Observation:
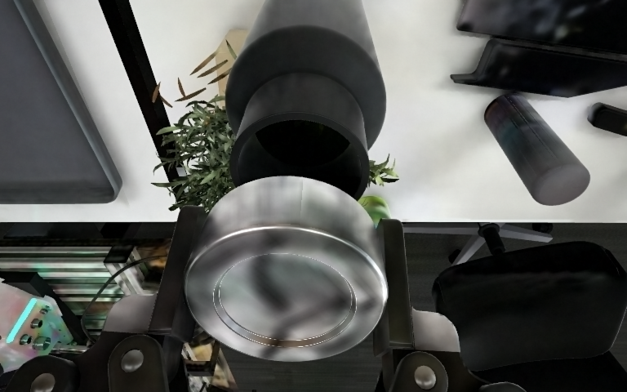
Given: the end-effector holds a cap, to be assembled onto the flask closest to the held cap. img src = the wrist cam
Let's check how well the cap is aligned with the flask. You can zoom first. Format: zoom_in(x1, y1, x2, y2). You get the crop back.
zoom_in(100, 70, 420, 390)
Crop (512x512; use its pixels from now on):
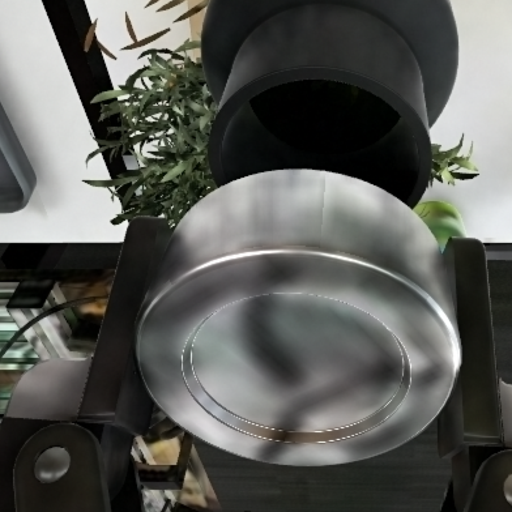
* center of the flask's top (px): (319, 167)
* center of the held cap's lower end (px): (306, 286)
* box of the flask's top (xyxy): [207, 65, 434, 246]
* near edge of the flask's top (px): (330, 66)
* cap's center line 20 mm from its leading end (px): (297, 364)
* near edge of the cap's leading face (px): (318, 167)
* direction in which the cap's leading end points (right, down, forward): [0.02, -0.57, 0.82]
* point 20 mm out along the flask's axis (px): (313, 231)

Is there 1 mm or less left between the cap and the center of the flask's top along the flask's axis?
no
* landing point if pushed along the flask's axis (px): (313, 211)

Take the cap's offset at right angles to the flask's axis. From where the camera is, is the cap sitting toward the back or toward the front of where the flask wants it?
back

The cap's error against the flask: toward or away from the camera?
Away

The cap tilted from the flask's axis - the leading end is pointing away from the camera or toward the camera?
away
